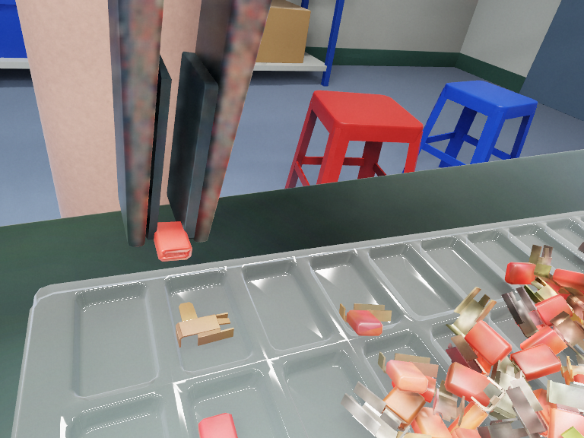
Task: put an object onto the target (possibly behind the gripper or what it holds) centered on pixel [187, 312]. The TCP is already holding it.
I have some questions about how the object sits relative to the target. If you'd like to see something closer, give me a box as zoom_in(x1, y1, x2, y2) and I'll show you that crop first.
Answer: zoom_in(100, 200, 250, 350)
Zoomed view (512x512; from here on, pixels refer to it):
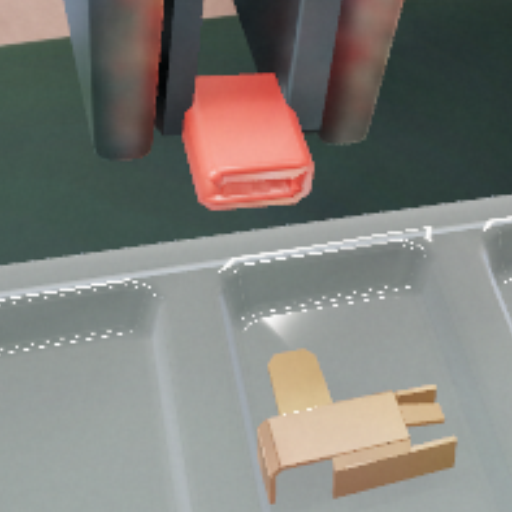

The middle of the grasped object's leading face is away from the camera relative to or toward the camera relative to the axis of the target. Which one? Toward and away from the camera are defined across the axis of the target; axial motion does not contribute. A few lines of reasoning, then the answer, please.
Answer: Lower end at (240, 160), target at (299, 382)
Gap along the axis ≈ 26.1 mm
Pushed straight on, it lands at (247, 394)
Its miss has a component of 7.8 px toward the camera
Scale that way ≈ 8.71 px/mm
Offset = 7.8 / 8.71 = 0.9 mm
Final answer: toward

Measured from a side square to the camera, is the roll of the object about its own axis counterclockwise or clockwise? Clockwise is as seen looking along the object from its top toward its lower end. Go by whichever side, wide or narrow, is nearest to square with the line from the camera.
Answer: counterclockwise

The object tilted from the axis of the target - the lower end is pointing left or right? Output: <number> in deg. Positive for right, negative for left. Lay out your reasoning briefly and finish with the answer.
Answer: Lower end at (240, 160)
10 mm back along its center line: (252, 54)
If it were straight, that would be at (237, 52)
The difference has a component of 15.8 px right
At about 14.44 px/mm, that's 15.8 / 14.44 = 1.1 mm
Its top leans asin(1.1 / 10) = 6° that way, so its lower end points left
Final answer: -6
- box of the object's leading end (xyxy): [173, 111, 309, 213]
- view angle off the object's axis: 50°
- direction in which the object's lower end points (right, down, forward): [-0.25, 0.80, 0.54]
